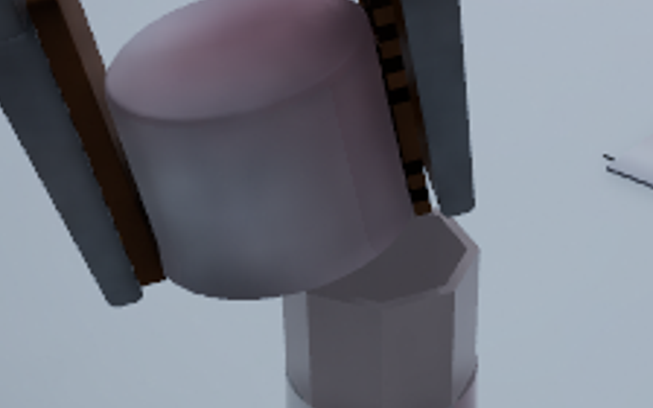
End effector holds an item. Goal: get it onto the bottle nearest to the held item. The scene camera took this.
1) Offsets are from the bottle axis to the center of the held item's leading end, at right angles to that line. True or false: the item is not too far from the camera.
True

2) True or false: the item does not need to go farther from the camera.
False

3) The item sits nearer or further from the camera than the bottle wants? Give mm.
Nearer, 4 mm.

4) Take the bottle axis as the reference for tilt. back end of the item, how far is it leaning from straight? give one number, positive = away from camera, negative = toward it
-1.7°

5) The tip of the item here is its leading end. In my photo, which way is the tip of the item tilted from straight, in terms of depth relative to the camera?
Away from the camera

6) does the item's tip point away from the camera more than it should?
yes

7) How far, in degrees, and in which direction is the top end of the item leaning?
10.6° to the left

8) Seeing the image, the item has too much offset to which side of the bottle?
The left
